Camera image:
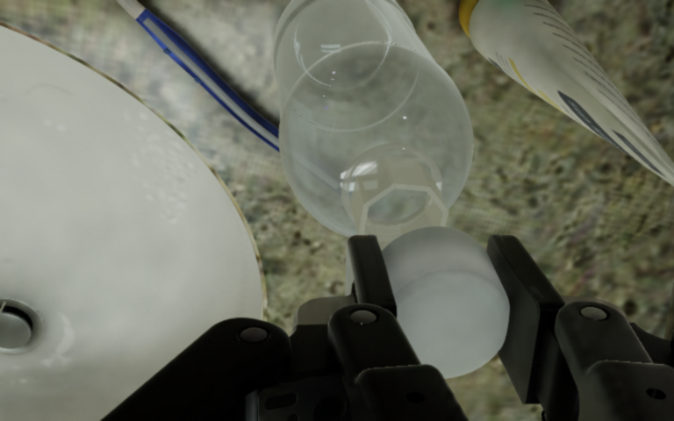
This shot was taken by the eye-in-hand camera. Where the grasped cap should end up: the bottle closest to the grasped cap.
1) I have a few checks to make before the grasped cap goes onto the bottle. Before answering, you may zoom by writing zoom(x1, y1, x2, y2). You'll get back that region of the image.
zoom(280, 80, 550, 350)
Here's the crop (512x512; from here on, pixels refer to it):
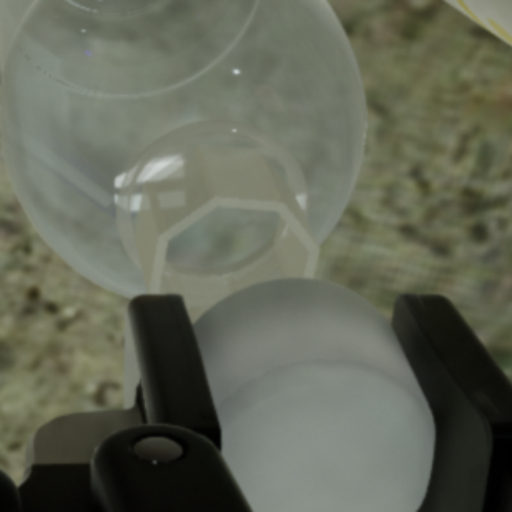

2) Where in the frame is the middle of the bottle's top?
x=233, y=273

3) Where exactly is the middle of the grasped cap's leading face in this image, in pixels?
x=285, y=382

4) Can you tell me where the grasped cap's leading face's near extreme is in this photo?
x=252, y=283

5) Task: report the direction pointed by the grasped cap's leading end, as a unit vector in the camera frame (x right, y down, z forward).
[-0.06, -0.43, 0.90]

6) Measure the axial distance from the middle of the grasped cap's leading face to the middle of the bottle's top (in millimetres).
20.6

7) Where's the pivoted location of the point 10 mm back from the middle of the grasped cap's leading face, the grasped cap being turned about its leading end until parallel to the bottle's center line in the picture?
x=302, y=431

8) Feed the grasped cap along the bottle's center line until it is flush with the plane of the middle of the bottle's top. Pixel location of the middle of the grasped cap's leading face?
x=255, y=295

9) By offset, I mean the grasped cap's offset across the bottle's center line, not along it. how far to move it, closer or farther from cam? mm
closer, 4.4 mm

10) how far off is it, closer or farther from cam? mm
farther, 4.4 mm

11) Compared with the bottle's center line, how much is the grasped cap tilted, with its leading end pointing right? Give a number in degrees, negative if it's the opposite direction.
0

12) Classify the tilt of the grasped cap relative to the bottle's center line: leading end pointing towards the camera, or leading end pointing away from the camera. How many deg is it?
4° away

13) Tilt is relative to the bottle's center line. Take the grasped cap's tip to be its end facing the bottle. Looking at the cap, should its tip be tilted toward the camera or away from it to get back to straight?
toward

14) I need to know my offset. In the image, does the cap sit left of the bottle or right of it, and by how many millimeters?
Right of it, 1.8 mm

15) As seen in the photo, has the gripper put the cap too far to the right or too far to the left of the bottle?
It has put it too far to the right.
